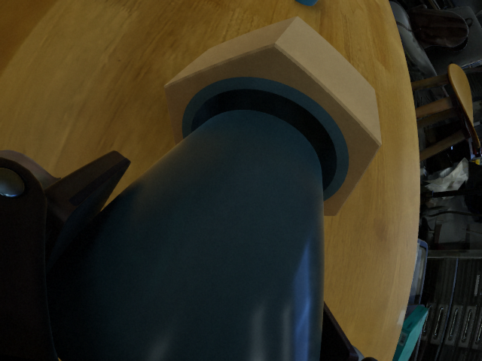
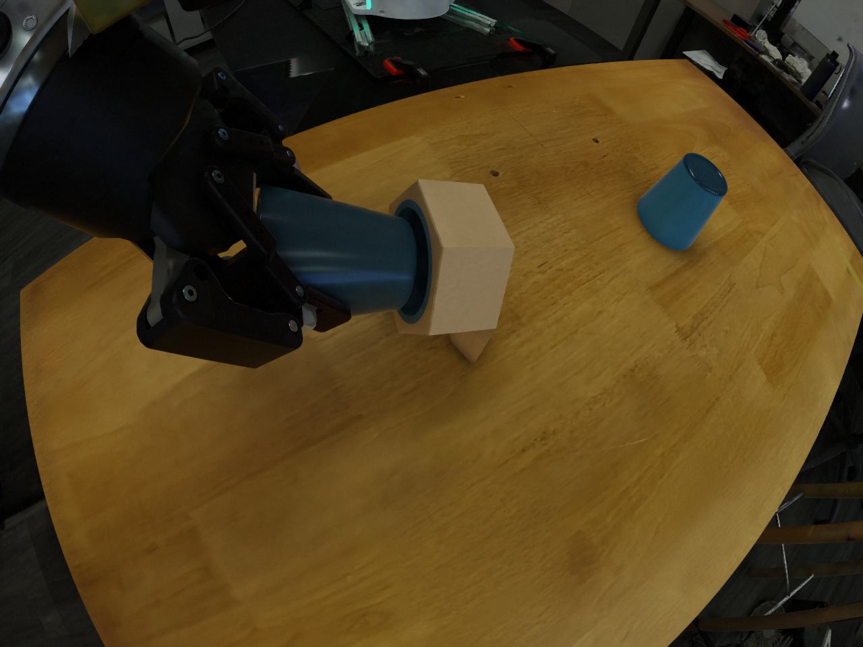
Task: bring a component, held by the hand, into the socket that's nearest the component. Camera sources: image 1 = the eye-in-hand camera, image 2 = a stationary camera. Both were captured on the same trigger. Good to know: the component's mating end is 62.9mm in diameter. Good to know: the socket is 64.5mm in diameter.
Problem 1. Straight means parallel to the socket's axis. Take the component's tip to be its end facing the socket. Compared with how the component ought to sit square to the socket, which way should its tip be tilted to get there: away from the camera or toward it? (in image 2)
Toward it

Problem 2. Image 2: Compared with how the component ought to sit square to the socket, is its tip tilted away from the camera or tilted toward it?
Away from the camera

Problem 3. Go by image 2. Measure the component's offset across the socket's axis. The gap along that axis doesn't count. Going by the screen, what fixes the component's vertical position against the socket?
Bring it higher

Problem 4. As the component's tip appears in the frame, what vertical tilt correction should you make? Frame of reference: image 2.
Tip tilted up

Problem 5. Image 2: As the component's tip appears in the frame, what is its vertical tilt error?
Tip tilted down

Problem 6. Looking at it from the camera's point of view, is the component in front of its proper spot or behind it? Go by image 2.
behind

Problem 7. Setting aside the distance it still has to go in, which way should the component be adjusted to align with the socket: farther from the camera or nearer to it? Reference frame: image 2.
Nearer
